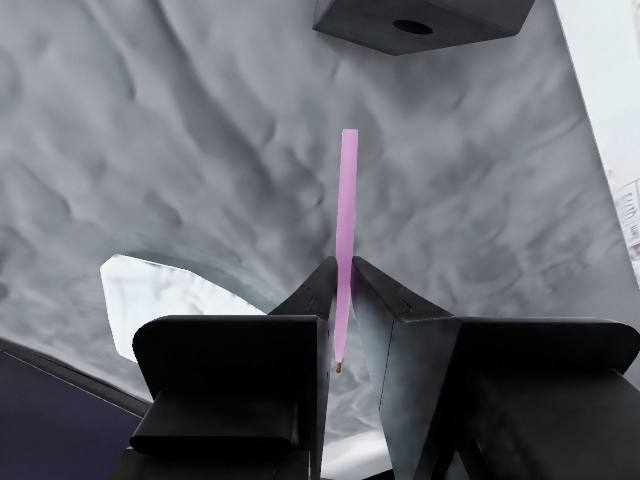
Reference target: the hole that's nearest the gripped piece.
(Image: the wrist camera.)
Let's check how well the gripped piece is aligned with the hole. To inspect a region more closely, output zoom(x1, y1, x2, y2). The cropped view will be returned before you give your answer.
zoom(230, 0, 540, 310)
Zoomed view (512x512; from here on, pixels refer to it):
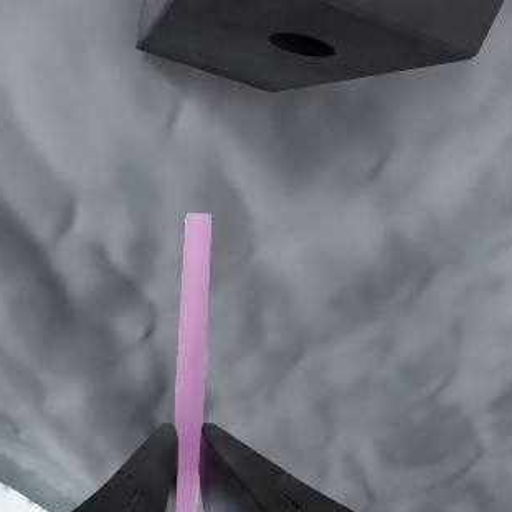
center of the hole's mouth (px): (301, 45)
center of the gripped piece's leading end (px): (198, 213)
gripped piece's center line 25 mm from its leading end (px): (193, 330)
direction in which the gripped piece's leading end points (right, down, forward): [0.00, -0.91, -0.41]
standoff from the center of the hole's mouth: 29.8 mm
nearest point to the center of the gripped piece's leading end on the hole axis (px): (243, 224)
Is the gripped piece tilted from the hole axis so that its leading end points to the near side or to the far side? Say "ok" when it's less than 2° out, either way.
far side
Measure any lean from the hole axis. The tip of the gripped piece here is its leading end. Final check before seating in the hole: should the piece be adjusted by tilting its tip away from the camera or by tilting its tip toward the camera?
It should be adjusted by tilting its tip 5.7° toward the camera.
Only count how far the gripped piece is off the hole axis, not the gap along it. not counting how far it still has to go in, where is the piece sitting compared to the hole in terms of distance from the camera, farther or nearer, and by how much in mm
nearer, 2.2 mm
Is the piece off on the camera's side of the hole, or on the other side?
the camera's side
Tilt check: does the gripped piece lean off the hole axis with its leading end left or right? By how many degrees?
left, 13.8°
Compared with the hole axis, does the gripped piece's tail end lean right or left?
right
